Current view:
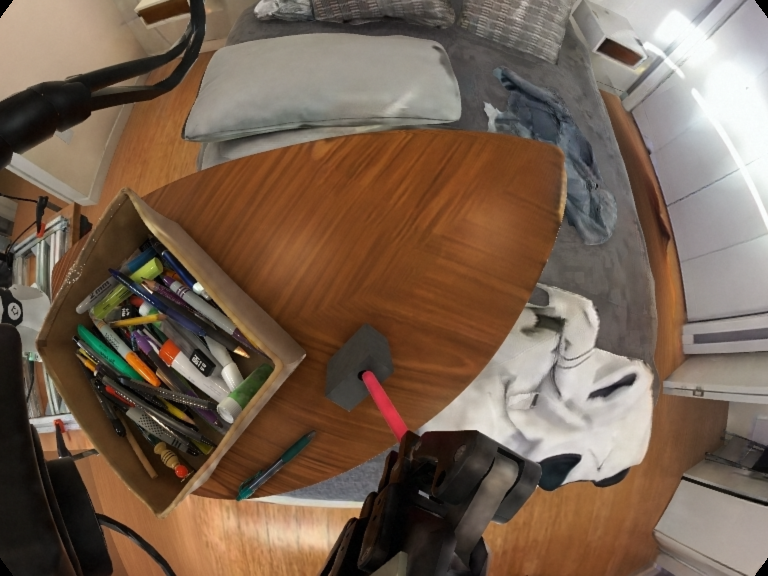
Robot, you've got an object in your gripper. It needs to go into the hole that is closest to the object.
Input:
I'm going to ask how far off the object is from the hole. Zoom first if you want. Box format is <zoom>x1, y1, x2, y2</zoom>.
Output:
<zoom>310, 350, 410, 450</zoom>
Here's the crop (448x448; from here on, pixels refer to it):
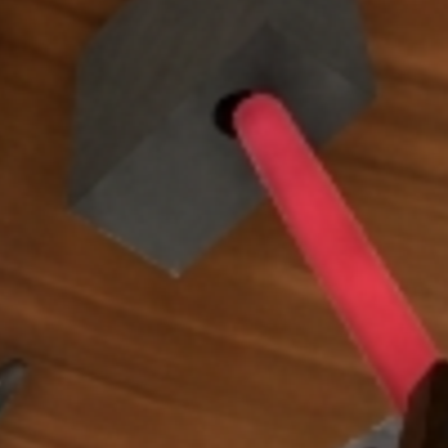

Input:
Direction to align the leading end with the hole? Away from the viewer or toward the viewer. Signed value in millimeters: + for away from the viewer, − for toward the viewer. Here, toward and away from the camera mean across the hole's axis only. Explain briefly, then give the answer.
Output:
Leading end at [253, 108], hole at [242, 115]
Gap along the axis ≈ 3.2 mm
Pushed straight in, it lands at [252, 97]
Its miss has a component of 17.0 px toward the viewer
Scale that way ≈ 4.58 px/mm
Offset = 17.0 / 4.58 = 3.7 mm
Answer: 3.7

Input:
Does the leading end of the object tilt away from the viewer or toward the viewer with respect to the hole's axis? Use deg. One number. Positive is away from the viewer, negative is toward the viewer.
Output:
-6

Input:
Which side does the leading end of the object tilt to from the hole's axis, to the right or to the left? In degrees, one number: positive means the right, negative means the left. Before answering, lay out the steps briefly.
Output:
Leading end at [253, 108]
50 mm back along its center line: [377, 315]
If it were straight, that would be at [272, 312]
The difference has a component of 105.9 px to the right
At about 6.91 px/mm, that's 105.9 / 6.91 = 15.3 mm
Its rear end leans asin(15.3 / 50) = 18° that way, so its leading end points to the left
Answer: -18

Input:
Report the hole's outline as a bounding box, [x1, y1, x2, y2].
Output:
[212, 90, 272, 138]
